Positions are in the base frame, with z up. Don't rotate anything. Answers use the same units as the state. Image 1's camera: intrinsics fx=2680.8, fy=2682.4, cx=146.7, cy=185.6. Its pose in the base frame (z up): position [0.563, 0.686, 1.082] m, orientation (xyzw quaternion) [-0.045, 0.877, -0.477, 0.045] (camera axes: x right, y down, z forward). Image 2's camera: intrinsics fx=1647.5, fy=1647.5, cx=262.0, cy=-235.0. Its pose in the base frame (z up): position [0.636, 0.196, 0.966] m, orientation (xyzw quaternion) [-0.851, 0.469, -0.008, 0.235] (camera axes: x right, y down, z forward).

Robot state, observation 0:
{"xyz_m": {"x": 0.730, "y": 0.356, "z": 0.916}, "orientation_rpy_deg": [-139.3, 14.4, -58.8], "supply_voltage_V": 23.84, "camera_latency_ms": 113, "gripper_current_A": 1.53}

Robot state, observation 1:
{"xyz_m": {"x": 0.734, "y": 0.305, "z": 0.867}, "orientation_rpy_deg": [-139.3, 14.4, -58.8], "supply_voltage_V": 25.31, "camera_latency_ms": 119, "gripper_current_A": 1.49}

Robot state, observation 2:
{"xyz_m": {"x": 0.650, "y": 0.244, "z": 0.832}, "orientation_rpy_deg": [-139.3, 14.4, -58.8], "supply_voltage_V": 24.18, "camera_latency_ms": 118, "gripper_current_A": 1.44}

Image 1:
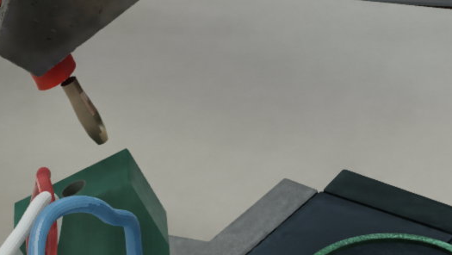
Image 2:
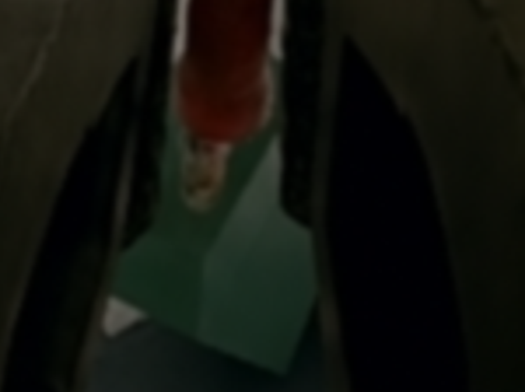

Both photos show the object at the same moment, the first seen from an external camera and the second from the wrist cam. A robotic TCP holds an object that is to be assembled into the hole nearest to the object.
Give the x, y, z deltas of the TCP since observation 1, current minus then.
{"x": -0.084, "y": -0.061, "z": -0.035}

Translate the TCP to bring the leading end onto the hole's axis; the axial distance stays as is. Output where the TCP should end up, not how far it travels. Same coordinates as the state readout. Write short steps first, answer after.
Now at {"x": 0.650, "y": 0.244, "z": 0.832}
Move by {"x": 0.007, "y": 0.005, "z": -0.004}
x: 0.650 + 0.007 = 0.657
y: 0.244 + 0.005 = 0.249
z: 0.832 - 0.004 = 0.828
=> {"x": 0.657, "y": 0.249, "z": 0.828}

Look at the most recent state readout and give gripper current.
1.44 A
